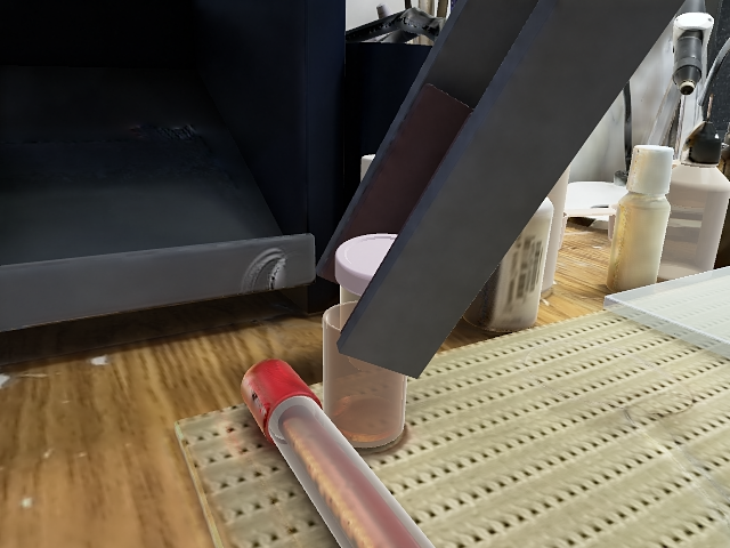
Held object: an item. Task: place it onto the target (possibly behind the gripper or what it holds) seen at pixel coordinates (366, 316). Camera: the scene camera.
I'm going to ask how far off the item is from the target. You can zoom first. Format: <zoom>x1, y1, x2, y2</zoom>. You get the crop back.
<zoom>300, 120, 520, 340</zoom>
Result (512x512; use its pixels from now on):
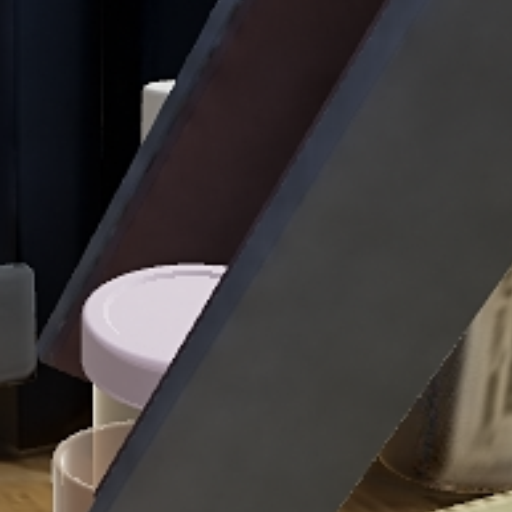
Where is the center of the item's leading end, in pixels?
(196, 360)
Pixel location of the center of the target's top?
(155, 457)
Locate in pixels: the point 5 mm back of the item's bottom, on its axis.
(198, 316)
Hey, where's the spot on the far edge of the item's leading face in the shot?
(196, 309)
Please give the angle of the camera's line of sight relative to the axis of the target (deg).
67
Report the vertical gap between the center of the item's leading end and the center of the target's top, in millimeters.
10.4
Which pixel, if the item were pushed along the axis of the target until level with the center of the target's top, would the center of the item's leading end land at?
(193, 454)
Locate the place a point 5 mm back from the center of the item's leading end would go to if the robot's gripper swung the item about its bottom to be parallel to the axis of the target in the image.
(198, 313)
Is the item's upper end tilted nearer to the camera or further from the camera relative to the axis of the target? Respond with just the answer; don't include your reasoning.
Nearer
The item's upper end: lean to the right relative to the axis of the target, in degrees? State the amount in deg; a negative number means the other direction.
0
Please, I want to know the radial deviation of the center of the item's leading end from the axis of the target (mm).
4.1
